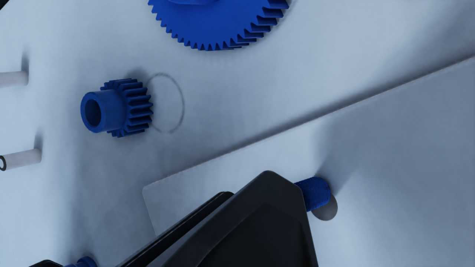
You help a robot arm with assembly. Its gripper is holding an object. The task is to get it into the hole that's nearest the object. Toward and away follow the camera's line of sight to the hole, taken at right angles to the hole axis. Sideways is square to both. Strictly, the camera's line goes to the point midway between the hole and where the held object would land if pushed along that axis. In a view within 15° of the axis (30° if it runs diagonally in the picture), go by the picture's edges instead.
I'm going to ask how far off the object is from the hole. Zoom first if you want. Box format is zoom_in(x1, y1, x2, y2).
zoom_in(280, 147, 400, 267)
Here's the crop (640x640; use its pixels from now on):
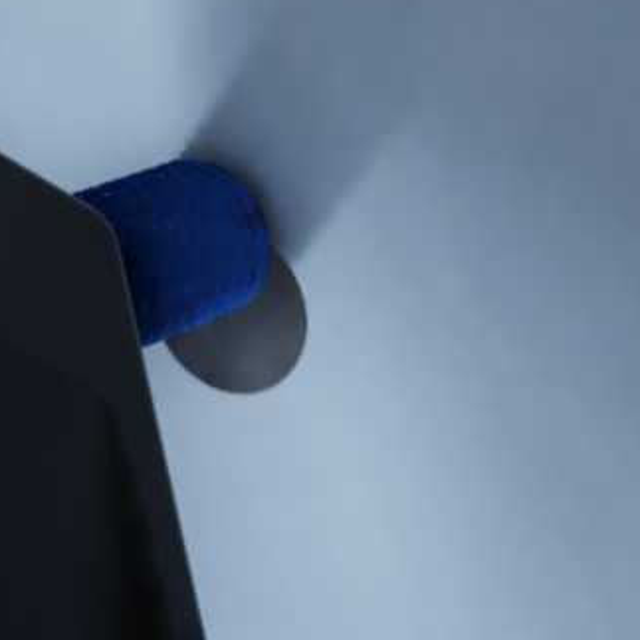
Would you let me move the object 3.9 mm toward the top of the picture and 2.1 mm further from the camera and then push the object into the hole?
Not yet. That move goes the wrong way. Swing the object's rear end 3° toward the bottom of the picture, pivoting on its leading end. Move the object 3.9 mm toward the bottom of the picture and 2.1 mm further from the camera. Then slide it straight in.
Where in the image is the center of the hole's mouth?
[227, 309]
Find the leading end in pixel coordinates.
[202, 236]
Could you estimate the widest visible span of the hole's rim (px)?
175
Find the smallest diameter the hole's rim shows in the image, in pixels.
140
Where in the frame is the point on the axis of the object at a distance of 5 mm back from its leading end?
[149, 255]
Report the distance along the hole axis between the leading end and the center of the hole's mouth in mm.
1.9 mm
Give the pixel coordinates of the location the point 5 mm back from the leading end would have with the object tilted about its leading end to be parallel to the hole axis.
[151, 260]
